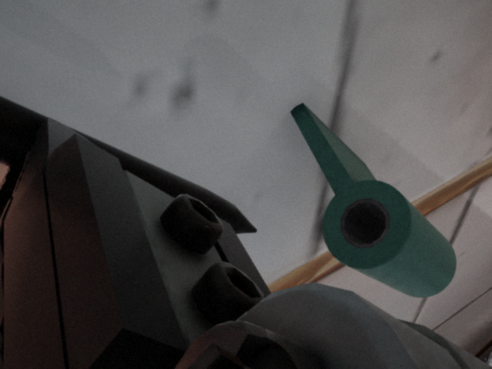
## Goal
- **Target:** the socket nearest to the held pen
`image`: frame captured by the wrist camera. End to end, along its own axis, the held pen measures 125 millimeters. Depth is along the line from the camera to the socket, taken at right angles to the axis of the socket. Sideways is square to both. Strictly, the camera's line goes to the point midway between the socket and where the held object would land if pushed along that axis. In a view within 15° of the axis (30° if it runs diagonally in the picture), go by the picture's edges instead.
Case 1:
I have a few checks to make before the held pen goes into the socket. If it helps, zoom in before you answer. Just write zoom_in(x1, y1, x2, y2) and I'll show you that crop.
zoom_in(160, 100, 390, 330)
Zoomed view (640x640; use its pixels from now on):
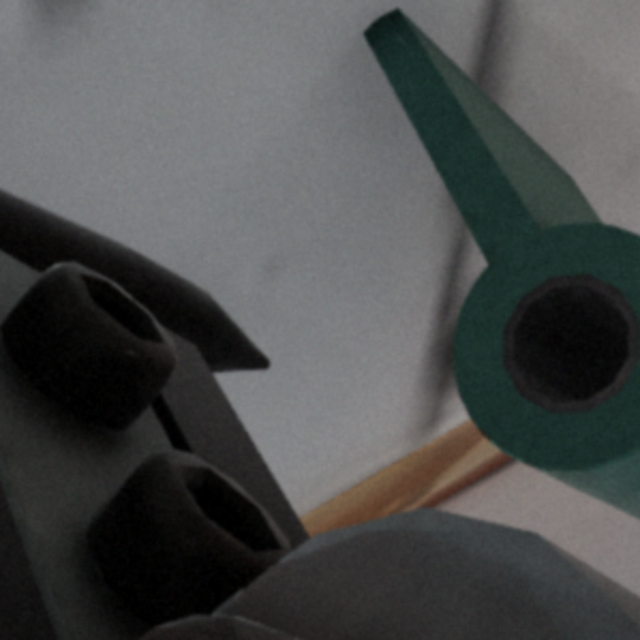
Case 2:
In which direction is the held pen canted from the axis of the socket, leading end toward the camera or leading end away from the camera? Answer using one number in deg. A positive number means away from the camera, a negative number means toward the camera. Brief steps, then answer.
If it were straight, the held pen would be seen about 32° from end-on
It's seen about 34° from end-on
Its tail end leans 34 - 32 = 2° away from the camera, so its leading end points toward the camera
Answer: -2
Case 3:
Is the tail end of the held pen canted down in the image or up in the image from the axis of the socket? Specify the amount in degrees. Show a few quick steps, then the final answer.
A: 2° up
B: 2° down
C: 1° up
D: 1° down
Leading end at (265, 364)
10 mm back along its center line: (203, 339)
If it were straight, that would be at (206, 337)
The difference has a component of 3.7 px down in the image
At about 12.09 px/mm, that's 3.7 / 12.09 = 0.3 mm
Its tail end leans asin(0.3 / 10) = 2° that way, so its leading end points up in the image
Answer: B
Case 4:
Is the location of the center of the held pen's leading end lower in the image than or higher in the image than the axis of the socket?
lower
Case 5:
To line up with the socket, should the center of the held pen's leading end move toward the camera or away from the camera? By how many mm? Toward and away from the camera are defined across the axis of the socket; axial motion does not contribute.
11.2 mm toward
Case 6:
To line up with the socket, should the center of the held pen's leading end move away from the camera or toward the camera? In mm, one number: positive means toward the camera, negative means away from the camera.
11.2
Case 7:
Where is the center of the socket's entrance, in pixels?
(569, 343)
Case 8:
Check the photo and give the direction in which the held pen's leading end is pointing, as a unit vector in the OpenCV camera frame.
[0.53, 0.27, 0.80]
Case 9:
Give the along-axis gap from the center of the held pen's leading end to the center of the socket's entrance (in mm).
29.4
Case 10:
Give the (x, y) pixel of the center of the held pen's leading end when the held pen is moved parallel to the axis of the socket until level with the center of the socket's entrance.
(404, 427)
